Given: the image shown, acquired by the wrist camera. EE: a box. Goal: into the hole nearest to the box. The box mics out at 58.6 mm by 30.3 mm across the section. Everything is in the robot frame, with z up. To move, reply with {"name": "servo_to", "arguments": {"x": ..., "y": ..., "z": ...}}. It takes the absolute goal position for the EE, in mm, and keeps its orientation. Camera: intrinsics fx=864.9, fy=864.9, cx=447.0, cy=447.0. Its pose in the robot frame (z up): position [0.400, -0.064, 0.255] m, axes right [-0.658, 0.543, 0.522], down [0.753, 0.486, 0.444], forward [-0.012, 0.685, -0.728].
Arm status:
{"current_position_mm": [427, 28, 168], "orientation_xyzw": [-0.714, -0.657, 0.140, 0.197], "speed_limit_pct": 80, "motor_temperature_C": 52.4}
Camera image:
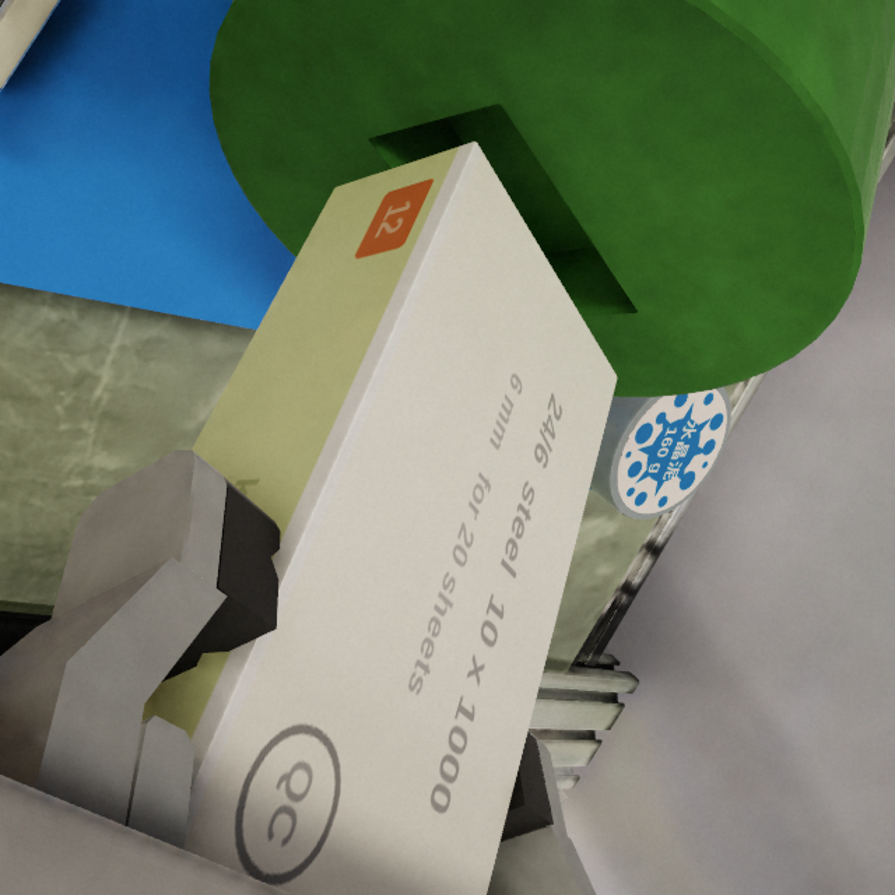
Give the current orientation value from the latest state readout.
[-0.714, -0.657, 0.140, 0.197]
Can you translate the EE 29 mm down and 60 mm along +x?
{"name": "servo_to", "arguments": {"x": 487, "y": 28, "z": 139}}
